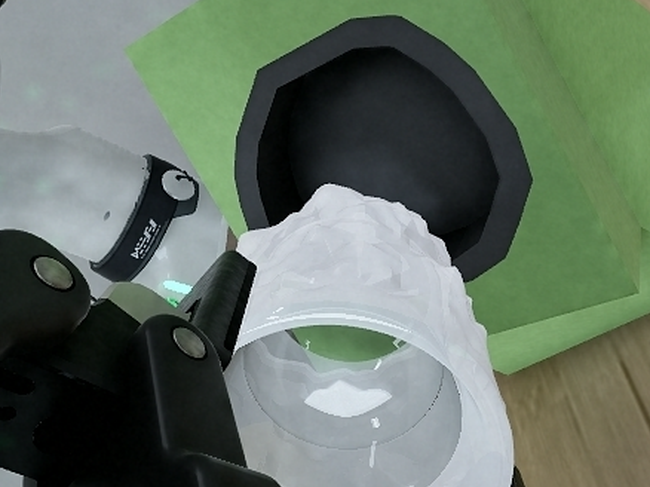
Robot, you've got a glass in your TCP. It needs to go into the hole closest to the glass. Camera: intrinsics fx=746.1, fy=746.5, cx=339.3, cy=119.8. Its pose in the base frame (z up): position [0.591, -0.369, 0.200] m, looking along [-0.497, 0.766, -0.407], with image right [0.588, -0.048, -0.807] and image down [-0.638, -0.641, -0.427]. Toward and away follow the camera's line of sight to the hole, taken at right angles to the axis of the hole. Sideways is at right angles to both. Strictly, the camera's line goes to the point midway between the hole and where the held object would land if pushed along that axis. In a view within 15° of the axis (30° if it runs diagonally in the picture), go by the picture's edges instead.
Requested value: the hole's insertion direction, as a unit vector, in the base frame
[-0.01, 0.86, -0.51]
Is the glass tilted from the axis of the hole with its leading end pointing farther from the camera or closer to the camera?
farther
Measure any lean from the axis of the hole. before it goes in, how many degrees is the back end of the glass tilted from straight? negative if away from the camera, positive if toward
+12°
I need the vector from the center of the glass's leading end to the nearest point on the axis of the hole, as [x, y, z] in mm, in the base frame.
[23.2, 7.9, 12.8]
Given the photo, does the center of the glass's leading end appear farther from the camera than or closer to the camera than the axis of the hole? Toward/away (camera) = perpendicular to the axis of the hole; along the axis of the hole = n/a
farther
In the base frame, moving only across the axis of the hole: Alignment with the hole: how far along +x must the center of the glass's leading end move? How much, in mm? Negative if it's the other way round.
+23.2
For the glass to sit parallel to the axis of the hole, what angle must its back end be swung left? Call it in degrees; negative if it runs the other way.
+13
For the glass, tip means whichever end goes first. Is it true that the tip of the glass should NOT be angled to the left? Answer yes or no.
yes
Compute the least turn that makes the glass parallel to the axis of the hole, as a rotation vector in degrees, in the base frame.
[-11, -7, -12]
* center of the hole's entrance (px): (363, 173)
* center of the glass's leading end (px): (338, 289)
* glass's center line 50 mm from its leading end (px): (321, 436)
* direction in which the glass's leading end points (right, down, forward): [0.06, -0.29, 0.95]
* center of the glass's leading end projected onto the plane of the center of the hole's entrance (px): (350, 272)
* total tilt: 18°
